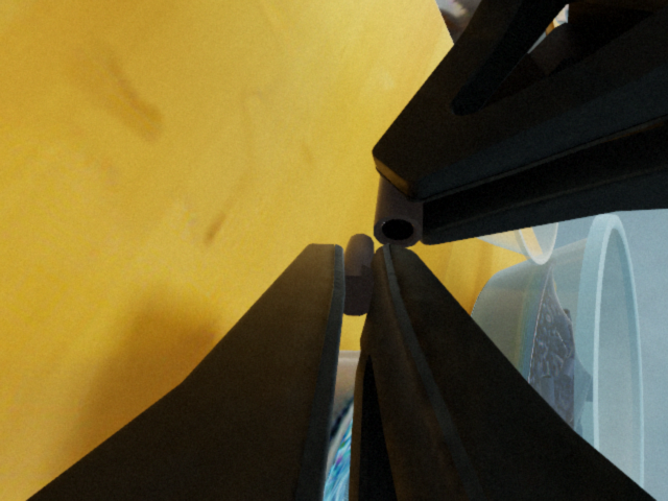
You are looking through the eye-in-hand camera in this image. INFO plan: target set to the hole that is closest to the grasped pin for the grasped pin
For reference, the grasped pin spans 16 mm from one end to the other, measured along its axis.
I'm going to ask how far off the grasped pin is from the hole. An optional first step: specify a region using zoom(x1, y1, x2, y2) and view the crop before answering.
zoom(230, 140, 450, 360)
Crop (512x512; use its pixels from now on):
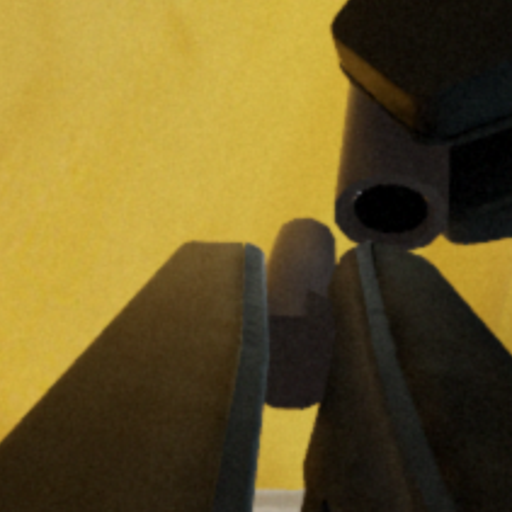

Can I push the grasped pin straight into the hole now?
No. Swing the grasped pin's tail end 23.3° to the far side, pivoting on its leading end. Shift the grasped pin 5.9 mm right. Then slide it straight in.
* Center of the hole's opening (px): (389, 215)
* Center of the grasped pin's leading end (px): (305, 245)
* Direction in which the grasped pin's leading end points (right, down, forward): [0.12, -0.44, 0.89]
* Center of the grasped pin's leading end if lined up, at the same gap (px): (387, 250)
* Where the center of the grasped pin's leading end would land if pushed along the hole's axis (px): (310, 211)
